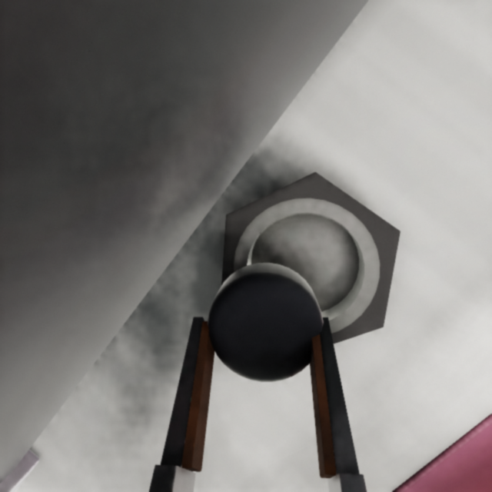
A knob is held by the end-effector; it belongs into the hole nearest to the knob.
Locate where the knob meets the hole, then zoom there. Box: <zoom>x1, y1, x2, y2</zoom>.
<zoom>120, 190, 410, 480</zoom>
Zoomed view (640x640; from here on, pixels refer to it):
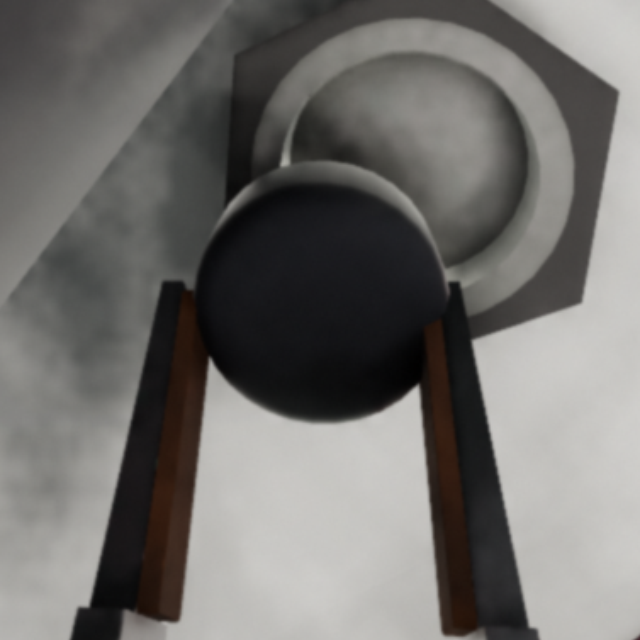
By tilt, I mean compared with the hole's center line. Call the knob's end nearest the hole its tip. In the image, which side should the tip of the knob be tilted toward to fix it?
Right
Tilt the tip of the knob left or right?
Right
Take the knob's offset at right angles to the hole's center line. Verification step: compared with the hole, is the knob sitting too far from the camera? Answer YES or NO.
YES
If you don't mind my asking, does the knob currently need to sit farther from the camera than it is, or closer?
closer
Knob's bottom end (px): [321, 268]
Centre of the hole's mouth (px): [406, 178]
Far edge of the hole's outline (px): [386, 295]
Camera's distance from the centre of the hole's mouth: 13.4 cm
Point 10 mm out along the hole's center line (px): [406, 192]
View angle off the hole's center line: 15 degrees
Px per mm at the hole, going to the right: 5.2
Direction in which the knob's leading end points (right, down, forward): [0.09, -0.19, 0.98]
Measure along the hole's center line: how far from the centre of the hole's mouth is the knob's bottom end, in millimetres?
Unclear from nearly end-on: roughly 0 to 14 mm. A look from the side would help.
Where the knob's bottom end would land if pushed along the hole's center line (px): [325, 255]
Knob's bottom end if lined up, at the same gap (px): [406, 188]
